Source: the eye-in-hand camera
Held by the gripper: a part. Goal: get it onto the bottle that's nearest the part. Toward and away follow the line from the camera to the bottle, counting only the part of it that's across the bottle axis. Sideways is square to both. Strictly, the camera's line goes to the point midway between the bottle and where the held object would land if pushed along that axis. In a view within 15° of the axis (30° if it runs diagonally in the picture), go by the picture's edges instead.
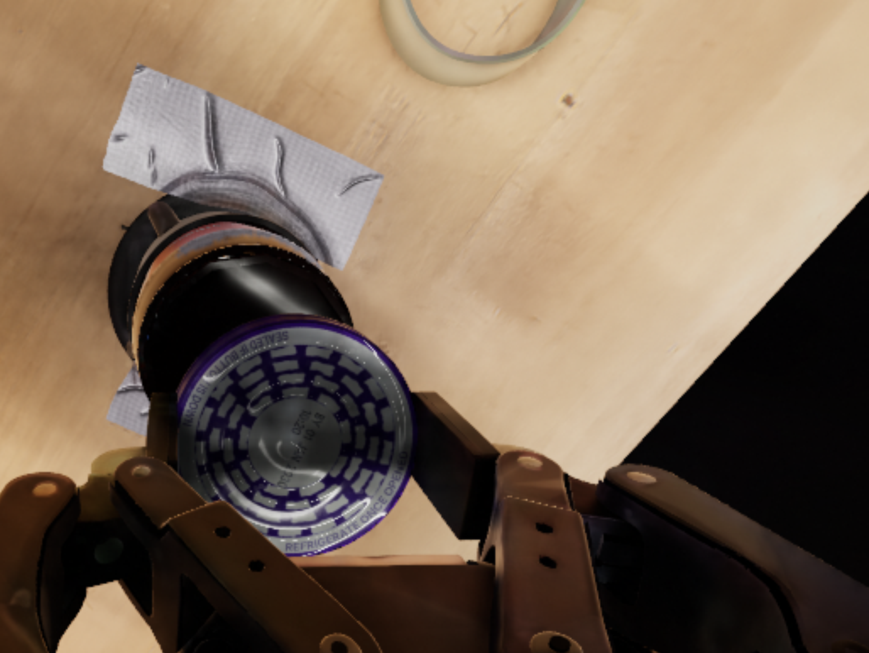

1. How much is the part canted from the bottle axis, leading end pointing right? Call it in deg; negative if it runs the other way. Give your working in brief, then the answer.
Leading end at x=289, y=434
10 mm back along its center line: x=296, y=446
If it were straight, that would be at x=296, y=449
The difference has a component of 1.6 px right
At about 3.87 px/mm, that's 1.6 / 3.87 = 0.4 mm
Its back end leans asin(0.4 / 10) = 2° that way, so its leading end points left
Answer: -2

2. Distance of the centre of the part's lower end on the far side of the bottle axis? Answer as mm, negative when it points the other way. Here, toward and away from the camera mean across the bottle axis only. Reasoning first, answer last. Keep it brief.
Leading end at x=289, y=434, bottle at x=250, y=363
Gap along the axis ≈ 8.5 mm
Pushed straight on, it lands at x=283, y=424
Its miss has a component of 69.0 px away from the camera
Scale that way ≈ 3.31 px/mm
Offset = 69.0 / 3.31 = 20.8 mm
Answer: 20.8

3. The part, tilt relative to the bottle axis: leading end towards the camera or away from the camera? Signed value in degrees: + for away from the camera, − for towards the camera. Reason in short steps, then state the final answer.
If it were straight, the part would be seen about 24° from end-on
It's seen about 20° from end-on
Its back end leans 24 - 20 = 4° towards the camera, so its leading end points away from the camera
Answer: 4

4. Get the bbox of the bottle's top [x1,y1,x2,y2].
[144, 256, 355, 461]

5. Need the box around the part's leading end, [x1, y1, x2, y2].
[168, 313, 410, 546]

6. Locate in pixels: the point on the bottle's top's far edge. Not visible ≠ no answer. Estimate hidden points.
x=294, y=452

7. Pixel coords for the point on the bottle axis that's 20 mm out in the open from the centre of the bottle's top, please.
x=260, y=384
